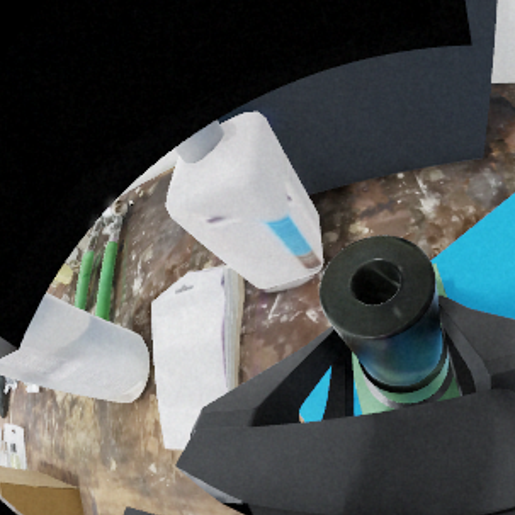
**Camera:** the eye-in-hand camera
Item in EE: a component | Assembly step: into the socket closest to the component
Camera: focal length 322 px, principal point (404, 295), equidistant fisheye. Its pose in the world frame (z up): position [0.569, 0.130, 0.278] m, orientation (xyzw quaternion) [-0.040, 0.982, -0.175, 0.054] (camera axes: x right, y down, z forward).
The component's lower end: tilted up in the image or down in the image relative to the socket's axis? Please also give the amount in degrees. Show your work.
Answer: Lower end at (407, 363)
50 mm back along its center line: (392, 322)
If it were straight, that would be at (396, 344)
The difference has a component of 22.1 px up in the image
At about 2.5 px/mm, that's 22.1 / 2.5 = 8.8 mm
Its back end leans asin(8.8 / 50) = 10° that way, so its lower end points down in the image
=> down, 10°
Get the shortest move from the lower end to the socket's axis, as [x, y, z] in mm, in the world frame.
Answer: [1.3, -1.8, 0.0]
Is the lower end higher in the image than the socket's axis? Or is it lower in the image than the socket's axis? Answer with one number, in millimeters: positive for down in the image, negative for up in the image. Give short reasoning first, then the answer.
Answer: Lower end at (407, 363), socket at (407, 362)
Gap along the axis ≈ 12.5 mm
Pushed straight in, it lands at (409, 366)
Its miss has a component of 3.4 px down in the image
Scale that way ≈ 1.72 px/mm
Offset = 3.4 / 1.72 = 2.0 mm
=> 2.0
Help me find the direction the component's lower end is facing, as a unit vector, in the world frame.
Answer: [-0.06, 0.17, -0.98]
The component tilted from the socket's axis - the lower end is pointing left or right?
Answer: right
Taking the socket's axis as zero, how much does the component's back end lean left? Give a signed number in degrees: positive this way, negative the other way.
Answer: 2
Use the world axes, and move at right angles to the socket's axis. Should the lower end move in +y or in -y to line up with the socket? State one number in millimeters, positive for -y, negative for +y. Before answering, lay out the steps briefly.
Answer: Move right ≈ -1.1 mm, along [-1.00, -0.10, 0.00]
Move down in the image ≈ -2.0 mm, along [-0.10, 1.00, 0.00]
y: -1.1 × -0.1 + -2.0 × 1.0 = -1.9 mm
=> 1.9
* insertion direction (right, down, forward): [0.09, 0.35, 0.93]
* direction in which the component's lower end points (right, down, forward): [0.13, 0.51, 0.85]
